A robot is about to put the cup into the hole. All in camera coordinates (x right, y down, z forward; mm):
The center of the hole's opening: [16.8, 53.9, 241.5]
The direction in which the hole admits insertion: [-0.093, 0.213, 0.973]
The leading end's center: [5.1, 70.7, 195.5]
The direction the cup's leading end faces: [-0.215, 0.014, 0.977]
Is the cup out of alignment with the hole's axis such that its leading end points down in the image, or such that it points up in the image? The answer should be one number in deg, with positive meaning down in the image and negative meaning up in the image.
-11
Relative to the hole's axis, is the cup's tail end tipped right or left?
Right
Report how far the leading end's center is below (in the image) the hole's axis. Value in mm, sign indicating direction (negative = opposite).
26.1
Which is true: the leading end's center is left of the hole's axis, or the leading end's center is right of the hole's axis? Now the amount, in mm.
15.5 mm left
